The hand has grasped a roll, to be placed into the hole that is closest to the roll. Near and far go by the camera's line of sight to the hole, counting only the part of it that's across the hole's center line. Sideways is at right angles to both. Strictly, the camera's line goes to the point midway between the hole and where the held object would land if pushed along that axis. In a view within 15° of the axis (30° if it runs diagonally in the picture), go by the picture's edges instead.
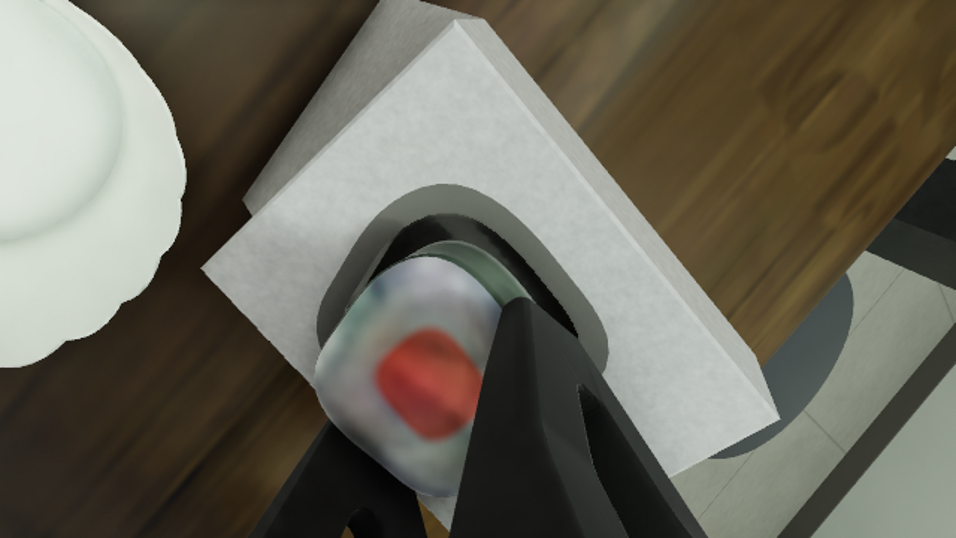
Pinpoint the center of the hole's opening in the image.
(455, 332)
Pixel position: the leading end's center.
(458, 354)
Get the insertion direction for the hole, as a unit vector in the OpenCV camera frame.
[0.20, -0.35, 0.92]
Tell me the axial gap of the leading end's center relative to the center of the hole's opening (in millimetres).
5.7 mm
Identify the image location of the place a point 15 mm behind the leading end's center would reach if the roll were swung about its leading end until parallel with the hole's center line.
(434, 403)
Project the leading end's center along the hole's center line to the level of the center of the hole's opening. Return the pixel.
(465, 338)
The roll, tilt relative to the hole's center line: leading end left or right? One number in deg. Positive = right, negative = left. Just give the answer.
7
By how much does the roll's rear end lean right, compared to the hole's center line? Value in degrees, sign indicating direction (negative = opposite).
-7
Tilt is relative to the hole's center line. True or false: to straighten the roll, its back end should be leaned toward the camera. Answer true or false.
false
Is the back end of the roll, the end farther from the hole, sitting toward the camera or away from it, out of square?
Toward the camera
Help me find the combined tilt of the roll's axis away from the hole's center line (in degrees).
9°
